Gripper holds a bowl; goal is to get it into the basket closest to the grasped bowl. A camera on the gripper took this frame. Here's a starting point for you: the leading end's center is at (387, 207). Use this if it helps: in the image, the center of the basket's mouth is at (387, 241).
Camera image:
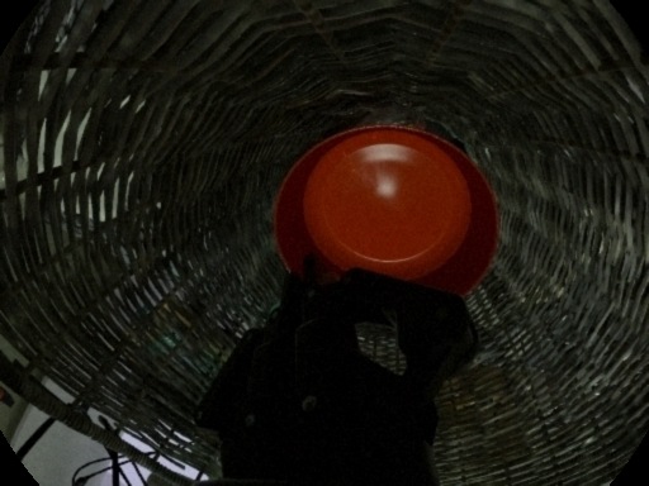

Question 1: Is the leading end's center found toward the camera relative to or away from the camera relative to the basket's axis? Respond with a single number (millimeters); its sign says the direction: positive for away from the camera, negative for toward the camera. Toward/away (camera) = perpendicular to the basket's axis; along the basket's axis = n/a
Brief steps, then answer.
Leading end at (387, 207), basket at (387, 241)
Gap along the axis ≈ 6.8 mm
Pushed straight in, it lands at (387, 202)
Its miss has a component of 38.4 px toward the camera
Scale that way ≈ 1.21 px/mm
Offset = 38.4 / 1.21 = 31.7 mm
=> -31.7
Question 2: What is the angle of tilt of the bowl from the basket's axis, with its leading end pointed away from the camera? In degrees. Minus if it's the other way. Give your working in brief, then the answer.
Leading end at (387, 207)
30 mm back along its center line: (386, 231)
If it were straight, that would be at (386, 234)
The difference has a component of 2.8 px toward the camera
At about 1.51 px/mm, that's 2.8 / 1.51 = 1.9 mm
Its back end leans asin(1.9 / 30) = 4° that way, so its leading end points away from the camera
=> +4
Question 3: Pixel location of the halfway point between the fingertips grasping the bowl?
(307, 270)
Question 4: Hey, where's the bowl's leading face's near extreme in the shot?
(385, 136)
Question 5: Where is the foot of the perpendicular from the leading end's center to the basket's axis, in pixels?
(387, 246)
